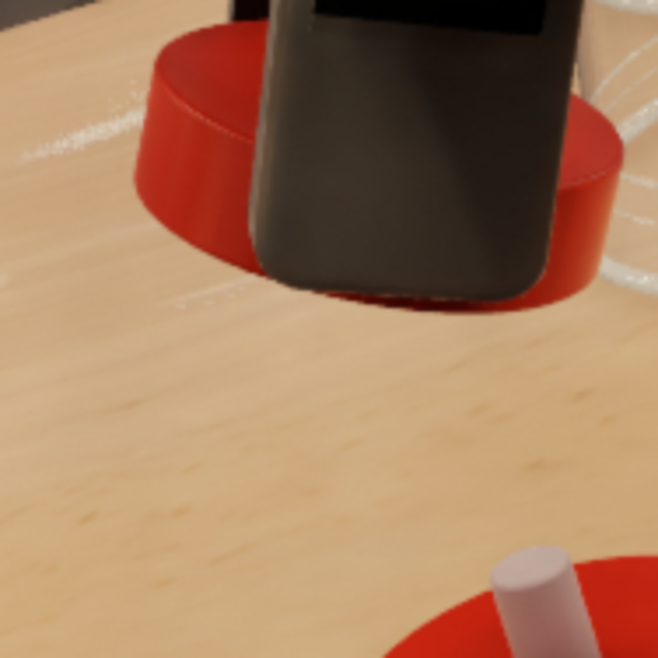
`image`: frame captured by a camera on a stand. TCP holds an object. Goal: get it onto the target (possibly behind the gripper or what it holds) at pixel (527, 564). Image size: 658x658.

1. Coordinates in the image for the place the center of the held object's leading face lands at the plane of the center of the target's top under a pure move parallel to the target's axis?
(479, 577)
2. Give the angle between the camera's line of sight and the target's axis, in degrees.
64
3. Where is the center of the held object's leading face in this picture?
(366, 222)
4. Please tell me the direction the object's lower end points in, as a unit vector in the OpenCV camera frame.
[-0.19, 0.92, 0.34]
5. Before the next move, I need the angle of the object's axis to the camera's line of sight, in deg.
71
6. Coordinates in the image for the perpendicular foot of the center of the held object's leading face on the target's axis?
(416, 208)
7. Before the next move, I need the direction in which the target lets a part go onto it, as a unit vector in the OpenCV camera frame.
[0.28, 0.89, 0.36]
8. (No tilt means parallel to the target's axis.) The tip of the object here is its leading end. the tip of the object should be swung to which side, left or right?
right
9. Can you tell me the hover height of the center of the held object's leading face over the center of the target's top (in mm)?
32
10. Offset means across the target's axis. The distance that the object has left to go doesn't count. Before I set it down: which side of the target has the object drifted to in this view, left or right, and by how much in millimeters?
Left, 4 millimeters
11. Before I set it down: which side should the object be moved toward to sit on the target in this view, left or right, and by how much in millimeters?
Right, 4 millimeters
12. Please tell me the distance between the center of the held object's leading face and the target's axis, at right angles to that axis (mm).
4
